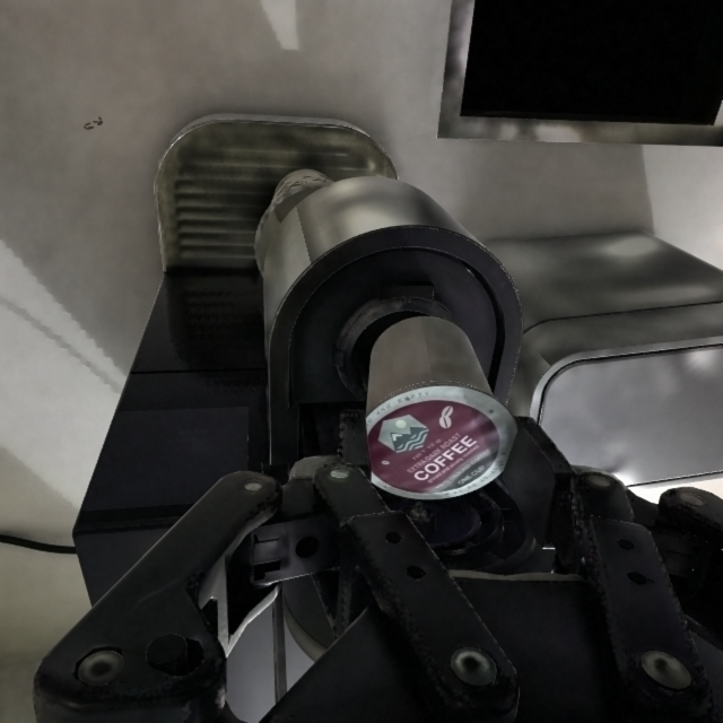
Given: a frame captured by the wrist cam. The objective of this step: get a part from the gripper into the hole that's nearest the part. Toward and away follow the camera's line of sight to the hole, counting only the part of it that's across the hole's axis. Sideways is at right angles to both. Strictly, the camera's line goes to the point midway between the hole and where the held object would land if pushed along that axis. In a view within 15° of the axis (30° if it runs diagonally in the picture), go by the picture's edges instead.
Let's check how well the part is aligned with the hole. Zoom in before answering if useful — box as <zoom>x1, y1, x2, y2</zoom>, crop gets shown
<zoom>210, 70, 650, 510</zoom>
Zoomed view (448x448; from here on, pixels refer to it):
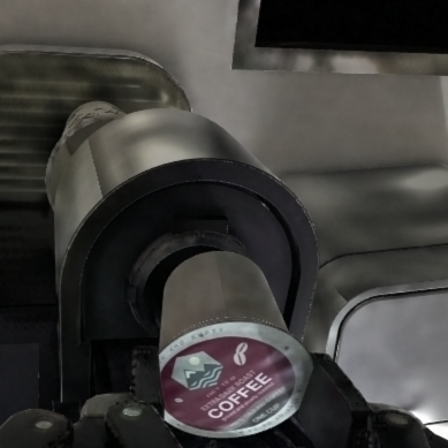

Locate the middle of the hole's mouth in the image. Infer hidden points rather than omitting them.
[195, 293]

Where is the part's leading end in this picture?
[215, 293]

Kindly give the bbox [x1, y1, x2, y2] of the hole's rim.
[144, 245, 245, 335]

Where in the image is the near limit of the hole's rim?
[174, 251]

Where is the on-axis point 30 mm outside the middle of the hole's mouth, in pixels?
[212, 331]

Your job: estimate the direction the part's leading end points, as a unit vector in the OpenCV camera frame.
[-0.01, -0.62, 0.79]

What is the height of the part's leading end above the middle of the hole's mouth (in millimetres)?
38.4 mm

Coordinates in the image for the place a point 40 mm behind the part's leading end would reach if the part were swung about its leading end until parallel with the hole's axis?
[250, 360]

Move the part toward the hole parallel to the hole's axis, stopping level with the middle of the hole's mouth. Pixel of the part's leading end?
[191, 247]

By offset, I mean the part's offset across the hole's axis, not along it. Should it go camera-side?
No.

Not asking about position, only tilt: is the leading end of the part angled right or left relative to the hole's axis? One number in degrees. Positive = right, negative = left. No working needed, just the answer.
11

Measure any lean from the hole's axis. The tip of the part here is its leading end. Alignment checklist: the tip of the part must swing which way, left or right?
left

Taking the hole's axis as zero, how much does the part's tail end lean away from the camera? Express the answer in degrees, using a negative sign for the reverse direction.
3
